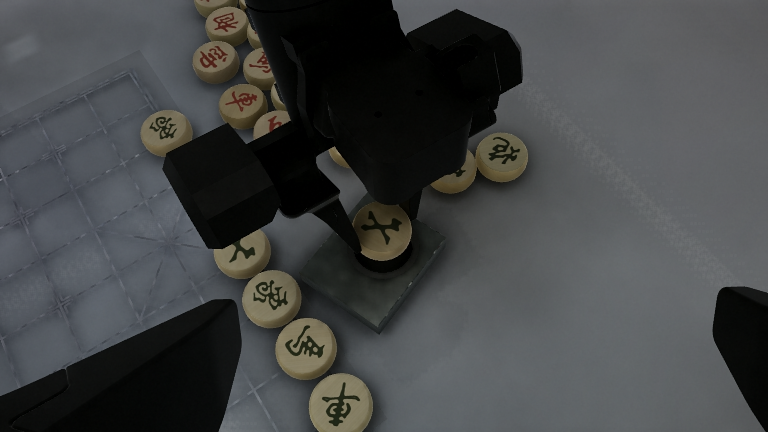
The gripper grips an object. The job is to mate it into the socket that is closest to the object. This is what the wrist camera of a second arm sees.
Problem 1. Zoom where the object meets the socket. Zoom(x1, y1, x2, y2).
zoom(340, 210, 440, 310)
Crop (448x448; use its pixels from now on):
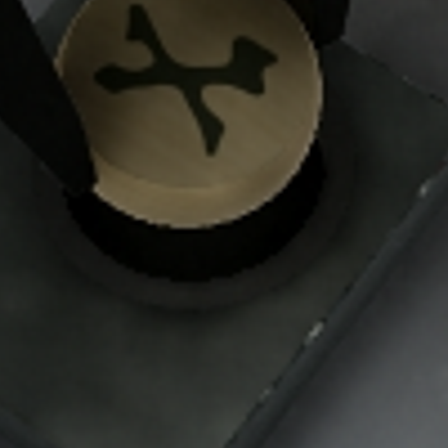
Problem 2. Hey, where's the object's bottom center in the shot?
(185, 111)
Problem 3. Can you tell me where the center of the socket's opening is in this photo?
(192, 158)
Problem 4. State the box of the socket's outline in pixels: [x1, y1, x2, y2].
[59, 41, 326, 281]
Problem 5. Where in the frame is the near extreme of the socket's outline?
(205, 280)
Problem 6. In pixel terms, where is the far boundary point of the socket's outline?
(180, 42)
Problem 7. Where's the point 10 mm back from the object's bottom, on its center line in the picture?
(187, 83)
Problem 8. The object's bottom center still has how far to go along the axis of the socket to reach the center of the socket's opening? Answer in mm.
18 mm
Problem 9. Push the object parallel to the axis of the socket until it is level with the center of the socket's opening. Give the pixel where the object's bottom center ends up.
(191, 168)
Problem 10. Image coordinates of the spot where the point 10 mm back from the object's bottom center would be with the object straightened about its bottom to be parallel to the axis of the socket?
(181, 77)
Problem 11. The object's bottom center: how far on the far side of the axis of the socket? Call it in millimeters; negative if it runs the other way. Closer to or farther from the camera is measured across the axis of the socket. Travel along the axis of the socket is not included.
-2
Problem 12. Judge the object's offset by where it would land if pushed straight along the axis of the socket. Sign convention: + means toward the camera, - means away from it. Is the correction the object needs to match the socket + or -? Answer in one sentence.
The correction is -.
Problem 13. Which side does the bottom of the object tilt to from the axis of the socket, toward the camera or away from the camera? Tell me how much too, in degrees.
away, 5.0°
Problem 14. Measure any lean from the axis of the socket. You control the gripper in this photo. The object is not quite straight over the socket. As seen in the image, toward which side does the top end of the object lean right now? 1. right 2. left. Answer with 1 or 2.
1
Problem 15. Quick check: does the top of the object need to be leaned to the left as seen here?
Yes.
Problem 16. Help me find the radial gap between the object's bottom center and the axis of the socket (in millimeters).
2 mm
